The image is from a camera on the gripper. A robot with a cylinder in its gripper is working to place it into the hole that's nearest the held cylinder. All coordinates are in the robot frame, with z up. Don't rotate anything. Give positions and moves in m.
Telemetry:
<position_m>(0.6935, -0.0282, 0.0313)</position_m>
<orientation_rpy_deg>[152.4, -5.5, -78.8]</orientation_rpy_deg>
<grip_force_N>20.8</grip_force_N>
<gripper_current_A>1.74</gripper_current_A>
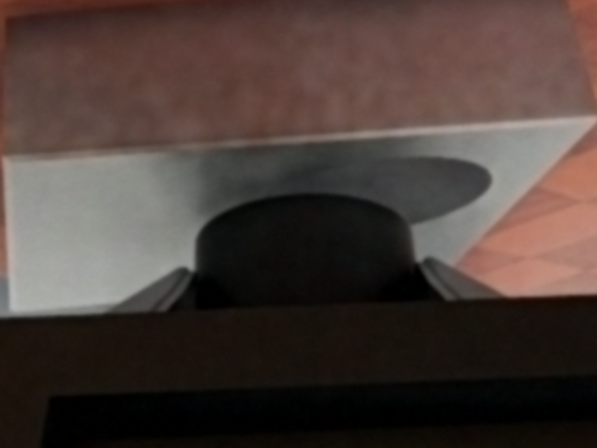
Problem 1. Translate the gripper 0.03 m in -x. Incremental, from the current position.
(-0.0300, 0.0000, 0.0000)
